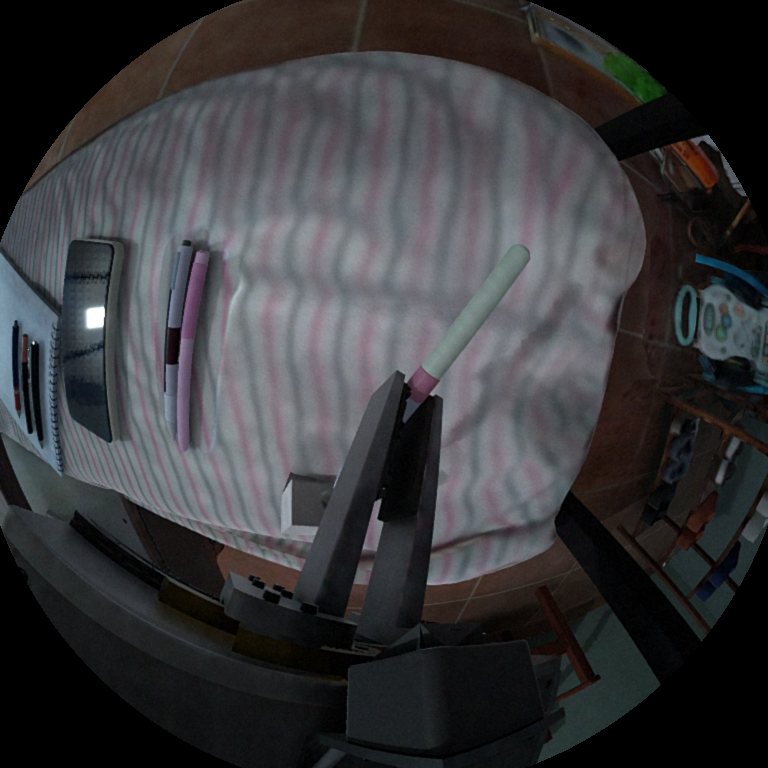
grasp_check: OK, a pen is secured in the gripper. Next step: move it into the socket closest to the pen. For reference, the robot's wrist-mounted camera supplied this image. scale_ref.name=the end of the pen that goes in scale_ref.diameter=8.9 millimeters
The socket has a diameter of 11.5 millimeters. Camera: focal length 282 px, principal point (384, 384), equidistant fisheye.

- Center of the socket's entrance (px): (331, 500)
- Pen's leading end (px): (336, 488)
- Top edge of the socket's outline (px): (331, 490)
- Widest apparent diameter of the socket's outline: 22 px
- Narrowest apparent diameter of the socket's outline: 20 px
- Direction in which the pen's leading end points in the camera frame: [-0.55, 0.75, 0.35]
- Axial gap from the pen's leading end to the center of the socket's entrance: 13 mm
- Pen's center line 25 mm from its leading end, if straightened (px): (354, 472)
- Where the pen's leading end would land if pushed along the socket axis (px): (328, 495)
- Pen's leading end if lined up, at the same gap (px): (339, 494)
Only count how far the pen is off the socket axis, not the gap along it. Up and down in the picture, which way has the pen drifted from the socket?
Up
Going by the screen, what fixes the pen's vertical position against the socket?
Bring it lower
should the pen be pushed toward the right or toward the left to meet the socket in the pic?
toward the right
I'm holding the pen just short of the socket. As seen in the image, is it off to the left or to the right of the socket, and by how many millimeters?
To the left, 2 mm
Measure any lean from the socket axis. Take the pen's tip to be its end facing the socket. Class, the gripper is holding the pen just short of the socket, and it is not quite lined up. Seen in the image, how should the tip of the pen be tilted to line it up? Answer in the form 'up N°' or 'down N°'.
up 20°
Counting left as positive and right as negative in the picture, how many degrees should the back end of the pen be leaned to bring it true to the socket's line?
9°
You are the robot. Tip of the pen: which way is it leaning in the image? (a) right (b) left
b
